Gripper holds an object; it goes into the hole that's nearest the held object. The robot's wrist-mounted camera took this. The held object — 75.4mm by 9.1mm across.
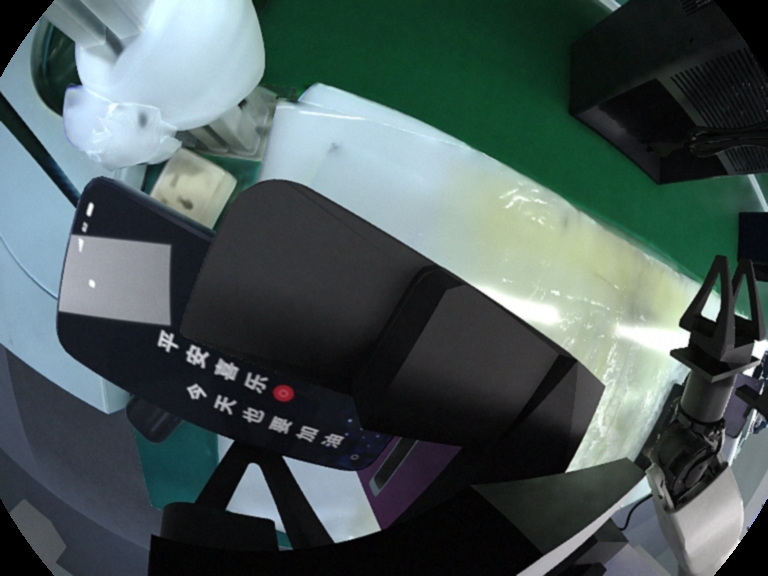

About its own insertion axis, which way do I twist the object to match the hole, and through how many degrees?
Counterclockwise, through 4 degrees.

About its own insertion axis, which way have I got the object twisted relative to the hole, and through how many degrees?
Clockwise, through 4 degrees.

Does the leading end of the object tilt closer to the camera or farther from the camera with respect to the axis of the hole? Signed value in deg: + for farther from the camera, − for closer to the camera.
-1

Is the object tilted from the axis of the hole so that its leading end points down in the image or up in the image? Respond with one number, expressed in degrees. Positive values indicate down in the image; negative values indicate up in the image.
+1

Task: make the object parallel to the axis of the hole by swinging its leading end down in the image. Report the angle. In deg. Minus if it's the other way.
-1

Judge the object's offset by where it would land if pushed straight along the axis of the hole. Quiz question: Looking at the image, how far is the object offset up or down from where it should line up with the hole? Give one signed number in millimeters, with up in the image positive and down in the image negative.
+9 mm

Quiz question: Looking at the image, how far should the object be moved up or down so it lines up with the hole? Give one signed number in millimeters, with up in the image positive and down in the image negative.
-9 mm

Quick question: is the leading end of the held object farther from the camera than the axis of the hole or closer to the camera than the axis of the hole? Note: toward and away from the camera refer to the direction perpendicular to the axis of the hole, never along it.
closer

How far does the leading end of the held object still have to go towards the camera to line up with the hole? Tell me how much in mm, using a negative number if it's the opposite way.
-16
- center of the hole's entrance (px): [410, 436]
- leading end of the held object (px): [404, 417]
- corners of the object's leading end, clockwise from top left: [438, 357], [447, 367], [372, 468], [367, 455]
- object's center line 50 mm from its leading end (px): [301, 384]
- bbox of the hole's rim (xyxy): [373, 372, 455, 491]
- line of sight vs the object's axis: 55°
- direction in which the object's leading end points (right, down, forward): [0.82, 0.44, 0.38]
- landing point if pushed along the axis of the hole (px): [434, 424]
